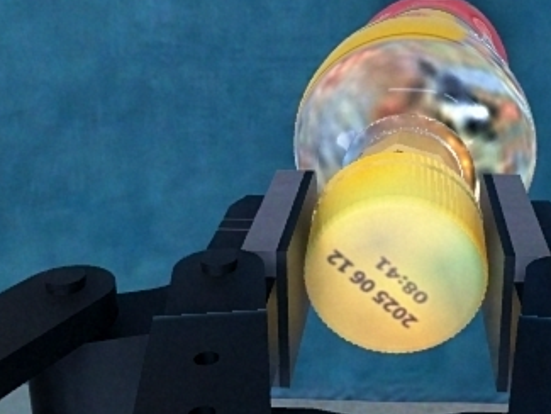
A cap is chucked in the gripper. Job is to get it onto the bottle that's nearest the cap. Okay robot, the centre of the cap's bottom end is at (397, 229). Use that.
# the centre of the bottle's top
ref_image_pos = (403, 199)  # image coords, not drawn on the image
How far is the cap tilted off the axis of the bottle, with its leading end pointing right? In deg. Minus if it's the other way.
-5
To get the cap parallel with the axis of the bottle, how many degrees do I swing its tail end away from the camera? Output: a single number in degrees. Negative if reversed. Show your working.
Leading end at (397, 229)
10 mm back along its center line: (396, 259)
If it were straight, that would be at (393, 248)
The difference has a component of 10.7 px away from the camera
At about 5.64 px/mm, that's 10.7 / 5.64 = 1.9 mm
Its tail end leans asin(1.9 / 10) = 11° that way, so its leading end points toward the camera
Final answer: -11
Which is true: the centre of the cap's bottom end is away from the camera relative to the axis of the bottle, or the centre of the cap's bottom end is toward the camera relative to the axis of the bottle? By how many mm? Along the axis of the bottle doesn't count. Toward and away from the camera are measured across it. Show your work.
Leading end at (397, 229), bottle at (403, 199)
Gap along the axis ≈ 34.3 mm
Pushed straight on, it lands at (408, 178)
Its miss has a component of 22.0 px toward the camera
Scale that way ≈ 4.41 px/mm
Offset = 22.0 / 4.41 = 5.0 mm
Final answer: 5.0 mm toward
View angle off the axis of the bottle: 17°
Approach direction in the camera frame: [0.07, -0.20, 0.98]
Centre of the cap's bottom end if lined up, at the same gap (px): (392, 254)
